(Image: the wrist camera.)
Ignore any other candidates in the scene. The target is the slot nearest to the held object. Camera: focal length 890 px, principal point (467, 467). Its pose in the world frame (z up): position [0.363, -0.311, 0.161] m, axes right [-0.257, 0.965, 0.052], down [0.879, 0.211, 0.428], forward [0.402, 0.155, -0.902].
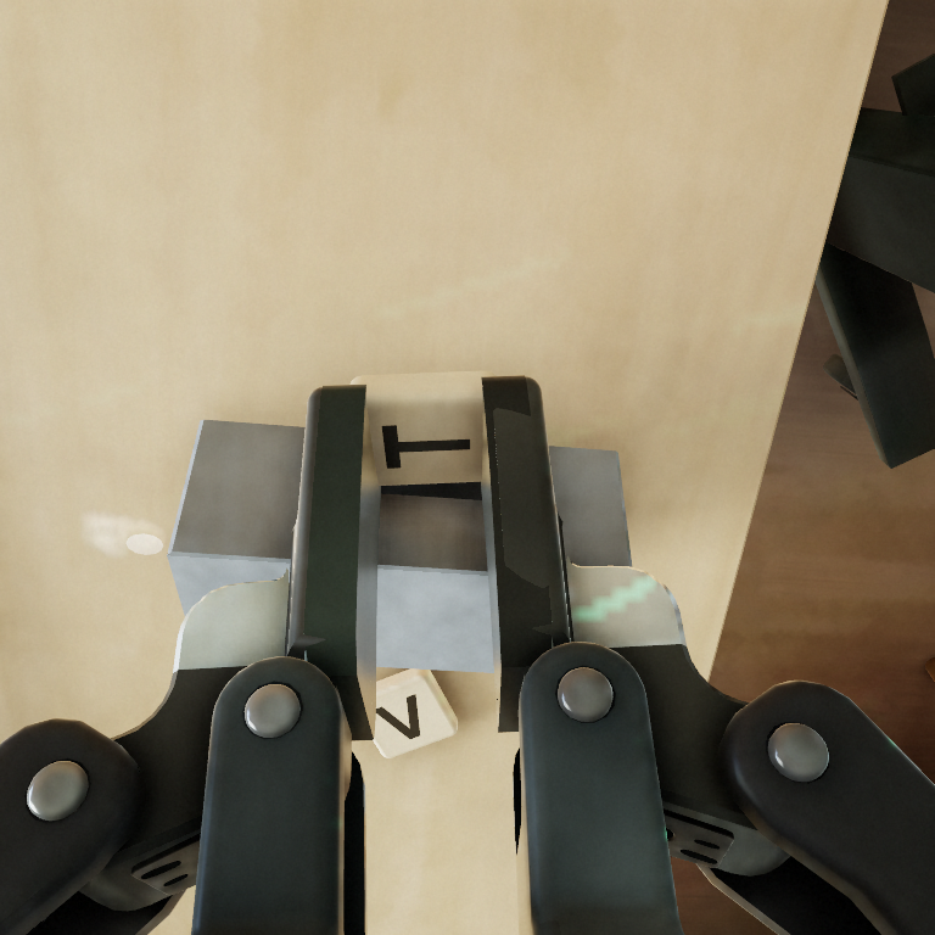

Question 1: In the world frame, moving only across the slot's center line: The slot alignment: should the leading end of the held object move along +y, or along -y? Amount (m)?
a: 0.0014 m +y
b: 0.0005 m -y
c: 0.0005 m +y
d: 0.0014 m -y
d

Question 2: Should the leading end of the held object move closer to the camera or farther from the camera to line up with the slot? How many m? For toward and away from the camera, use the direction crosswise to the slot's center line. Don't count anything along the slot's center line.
Farther, 0.0045 m

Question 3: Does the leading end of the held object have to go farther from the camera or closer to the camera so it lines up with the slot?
Farther

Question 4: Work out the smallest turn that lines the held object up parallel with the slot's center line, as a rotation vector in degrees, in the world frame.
[-3, -1, -6]

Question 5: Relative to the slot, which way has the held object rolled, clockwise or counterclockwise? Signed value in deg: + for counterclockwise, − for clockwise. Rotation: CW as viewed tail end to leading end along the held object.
3

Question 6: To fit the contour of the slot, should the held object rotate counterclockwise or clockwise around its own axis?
Clockwise

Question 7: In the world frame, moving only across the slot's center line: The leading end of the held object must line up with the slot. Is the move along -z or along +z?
-z

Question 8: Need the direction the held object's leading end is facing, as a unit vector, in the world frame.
[0.85, 0.25, -0.46]

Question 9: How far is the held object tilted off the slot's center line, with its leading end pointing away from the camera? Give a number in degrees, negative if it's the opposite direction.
1

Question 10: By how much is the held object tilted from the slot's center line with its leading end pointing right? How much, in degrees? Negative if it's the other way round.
7

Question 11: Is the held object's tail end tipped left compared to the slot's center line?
Yes

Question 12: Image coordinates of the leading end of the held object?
(429, 474)

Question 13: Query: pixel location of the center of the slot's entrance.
(419, 477)

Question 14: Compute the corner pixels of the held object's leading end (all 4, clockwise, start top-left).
(363, 465), (495, 460), (497, 483), (363, 489)

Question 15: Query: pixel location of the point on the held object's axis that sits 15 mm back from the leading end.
(425, 404)

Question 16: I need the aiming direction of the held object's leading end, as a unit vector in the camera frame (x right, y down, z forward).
[0.00, 0.60, 0.80]

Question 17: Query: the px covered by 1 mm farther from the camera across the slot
5.3

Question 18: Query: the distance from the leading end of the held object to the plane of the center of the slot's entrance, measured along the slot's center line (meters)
0.0069 m

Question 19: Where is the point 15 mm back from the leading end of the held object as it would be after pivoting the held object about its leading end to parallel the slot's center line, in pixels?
(439, 404)

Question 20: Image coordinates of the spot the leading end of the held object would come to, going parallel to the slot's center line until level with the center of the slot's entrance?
(426, 502)
